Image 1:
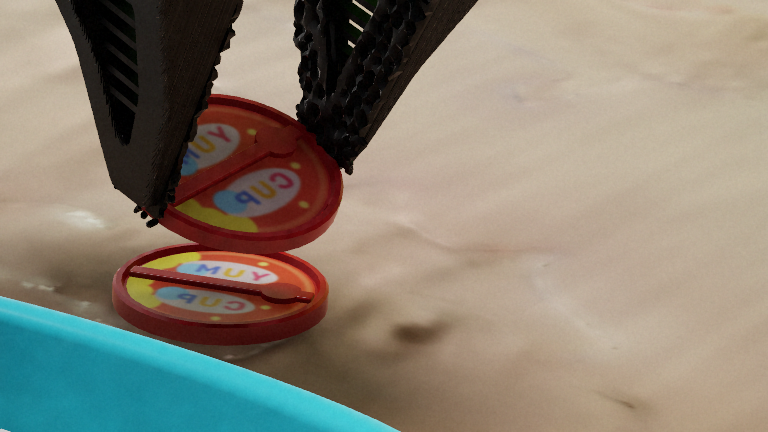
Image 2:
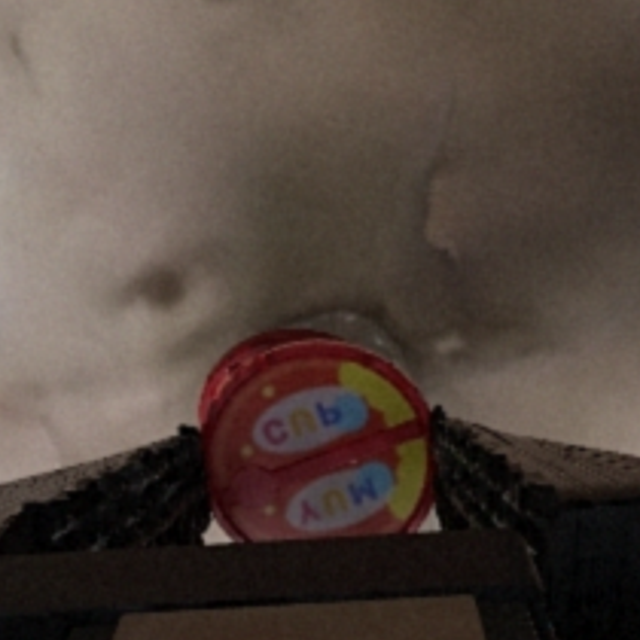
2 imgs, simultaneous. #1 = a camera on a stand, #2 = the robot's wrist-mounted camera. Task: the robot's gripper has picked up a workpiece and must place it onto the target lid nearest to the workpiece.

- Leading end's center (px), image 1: (229, 177)
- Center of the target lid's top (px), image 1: (221, 281)
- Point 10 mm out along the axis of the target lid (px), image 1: (222, 241)
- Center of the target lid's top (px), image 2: (296, 423)
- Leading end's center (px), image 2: (320, 458)
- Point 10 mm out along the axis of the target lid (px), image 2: (294, 447)
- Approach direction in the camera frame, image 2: [-0.01, -0.55, 0.83]
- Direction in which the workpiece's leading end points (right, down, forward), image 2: [0.00, -0.22, 0.98]
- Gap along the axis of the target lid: 32 mm
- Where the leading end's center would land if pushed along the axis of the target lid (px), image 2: (323, 376)
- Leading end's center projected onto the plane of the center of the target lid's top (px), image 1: (225, 309)
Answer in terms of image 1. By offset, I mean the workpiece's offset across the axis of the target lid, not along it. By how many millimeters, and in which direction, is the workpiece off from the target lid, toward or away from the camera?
16 mm toward the camera
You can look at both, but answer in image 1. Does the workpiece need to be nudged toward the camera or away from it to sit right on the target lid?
Away from it
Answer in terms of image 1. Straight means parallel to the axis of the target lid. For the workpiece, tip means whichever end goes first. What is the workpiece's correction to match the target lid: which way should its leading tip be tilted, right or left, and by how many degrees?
Right, 11 degrees
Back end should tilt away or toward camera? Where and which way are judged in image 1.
away
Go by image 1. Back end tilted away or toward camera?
toward
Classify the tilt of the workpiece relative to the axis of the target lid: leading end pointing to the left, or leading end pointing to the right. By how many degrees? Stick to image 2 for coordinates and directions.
2° right
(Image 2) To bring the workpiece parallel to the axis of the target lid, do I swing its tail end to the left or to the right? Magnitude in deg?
2° right
